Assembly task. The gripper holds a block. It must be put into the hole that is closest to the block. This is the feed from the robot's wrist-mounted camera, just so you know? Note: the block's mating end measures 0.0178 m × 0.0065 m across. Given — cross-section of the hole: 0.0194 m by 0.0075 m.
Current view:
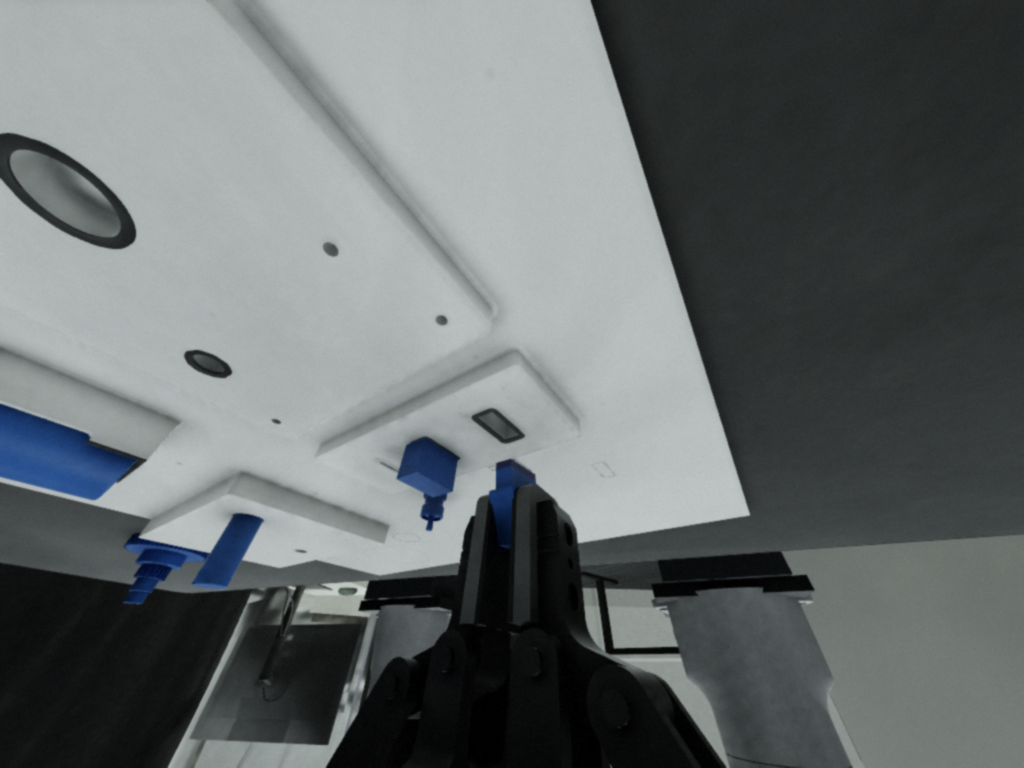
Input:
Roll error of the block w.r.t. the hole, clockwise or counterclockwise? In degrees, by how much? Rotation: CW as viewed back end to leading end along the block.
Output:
clockwise, 1°

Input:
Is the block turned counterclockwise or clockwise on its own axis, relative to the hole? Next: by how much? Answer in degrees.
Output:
clockwise, 1°

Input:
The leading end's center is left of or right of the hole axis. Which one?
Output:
right

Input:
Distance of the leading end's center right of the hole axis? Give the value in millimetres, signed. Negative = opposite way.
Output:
7.3

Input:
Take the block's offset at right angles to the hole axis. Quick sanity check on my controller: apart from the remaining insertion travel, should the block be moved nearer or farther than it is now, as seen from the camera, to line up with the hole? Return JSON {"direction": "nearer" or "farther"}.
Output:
{"direction": "nearer"}

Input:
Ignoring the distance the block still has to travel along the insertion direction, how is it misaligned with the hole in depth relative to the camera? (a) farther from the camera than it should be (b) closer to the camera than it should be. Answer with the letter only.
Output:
a

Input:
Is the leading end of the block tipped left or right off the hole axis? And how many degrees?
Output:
left, 2°

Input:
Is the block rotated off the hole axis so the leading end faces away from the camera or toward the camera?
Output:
toward

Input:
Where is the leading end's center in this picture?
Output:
(516, 468)

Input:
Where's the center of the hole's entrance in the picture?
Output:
(499, 427)

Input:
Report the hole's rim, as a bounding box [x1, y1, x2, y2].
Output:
[476, 411, 520, 440]

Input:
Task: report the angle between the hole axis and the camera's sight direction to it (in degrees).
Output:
55°

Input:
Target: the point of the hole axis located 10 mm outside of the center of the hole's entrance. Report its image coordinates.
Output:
(497, 449)

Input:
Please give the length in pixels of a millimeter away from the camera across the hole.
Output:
1.4

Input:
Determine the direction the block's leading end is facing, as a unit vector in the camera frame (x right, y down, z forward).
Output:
[-0.01, -0.79, 0.61]

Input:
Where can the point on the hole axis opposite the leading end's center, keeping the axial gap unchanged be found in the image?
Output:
(497, 463)

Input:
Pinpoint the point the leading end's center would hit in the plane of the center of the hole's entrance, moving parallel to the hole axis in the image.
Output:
(517, 432)
